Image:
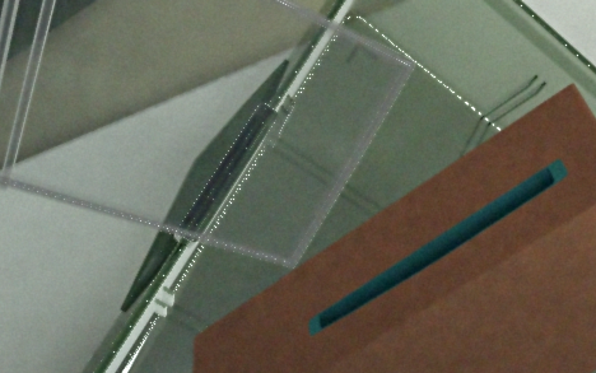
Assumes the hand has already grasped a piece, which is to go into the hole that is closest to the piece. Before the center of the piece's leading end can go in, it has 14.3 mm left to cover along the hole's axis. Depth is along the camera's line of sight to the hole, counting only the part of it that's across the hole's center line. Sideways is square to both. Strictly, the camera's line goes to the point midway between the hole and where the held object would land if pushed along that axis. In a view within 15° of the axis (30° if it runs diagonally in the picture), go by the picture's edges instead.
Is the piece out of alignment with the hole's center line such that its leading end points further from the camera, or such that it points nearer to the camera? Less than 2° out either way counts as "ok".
Nearer
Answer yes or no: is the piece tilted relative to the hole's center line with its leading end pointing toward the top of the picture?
Yes
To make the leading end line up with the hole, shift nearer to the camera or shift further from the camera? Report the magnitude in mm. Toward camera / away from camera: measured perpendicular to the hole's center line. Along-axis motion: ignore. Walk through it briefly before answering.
Leading end at (349, 176), hole at (429, 253)
Gap along the axis ≈ 14.3 mm
Pushed straight in, it lands at (394, 219)
Its miss has a component of 49.3 px further from the camera
Scale that way ≈ 3.18 px/mm
Offset = 49.3 / 3.18 = 15.5 mm
Answer: Nearer, 15.5 mm
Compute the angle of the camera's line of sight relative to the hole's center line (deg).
50°
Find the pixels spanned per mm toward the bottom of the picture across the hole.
5.3
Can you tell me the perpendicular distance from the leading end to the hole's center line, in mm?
15.5 mm
